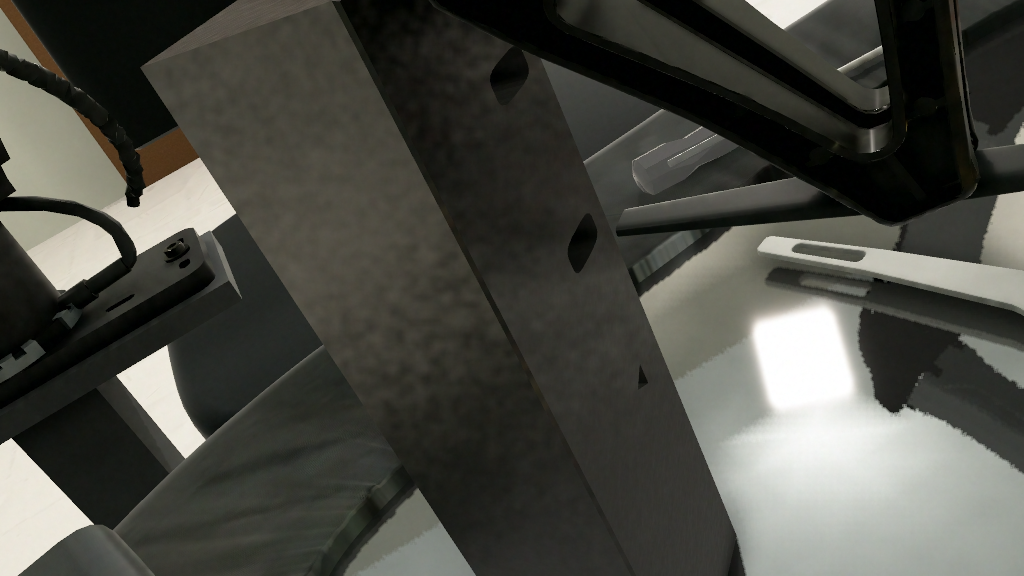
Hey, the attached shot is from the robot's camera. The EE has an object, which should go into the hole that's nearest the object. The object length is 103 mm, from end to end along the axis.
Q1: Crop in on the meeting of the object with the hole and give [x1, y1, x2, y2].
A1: [530, 50, 830, 350]
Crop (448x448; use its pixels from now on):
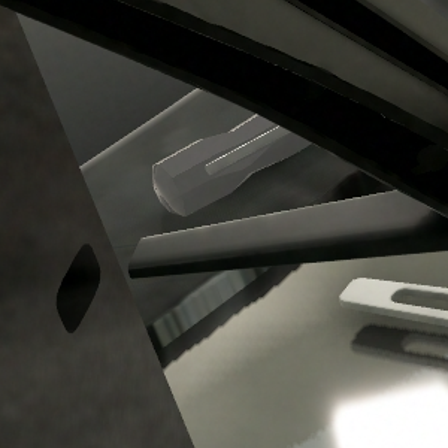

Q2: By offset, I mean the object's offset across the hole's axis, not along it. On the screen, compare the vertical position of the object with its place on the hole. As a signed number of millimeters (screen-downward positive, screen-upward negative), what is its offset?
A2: -2.5 mm

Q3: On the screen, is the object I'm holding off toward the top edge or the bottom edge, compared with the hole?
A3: top

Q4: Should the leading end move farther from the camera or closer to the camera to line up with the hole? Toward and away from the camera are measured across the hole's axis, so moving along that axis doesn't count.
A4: Closer

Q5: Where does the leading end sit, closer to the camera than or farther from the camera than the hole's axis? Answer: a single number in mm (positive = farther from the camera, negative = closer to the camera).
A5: 3.4

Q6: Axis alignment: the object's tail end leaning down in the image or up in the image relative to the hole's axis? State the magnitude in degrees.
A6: 0°
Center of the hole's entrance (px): [79, 287]
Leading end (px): [137, 258]
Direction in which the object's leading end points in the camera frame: [-0.86, 0.09, 0.51]
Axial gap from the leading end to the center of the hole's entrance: 6.4 mm
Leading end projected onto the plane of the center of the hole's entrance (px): [88, 264]
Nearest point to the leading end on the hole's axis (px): [127, 281]
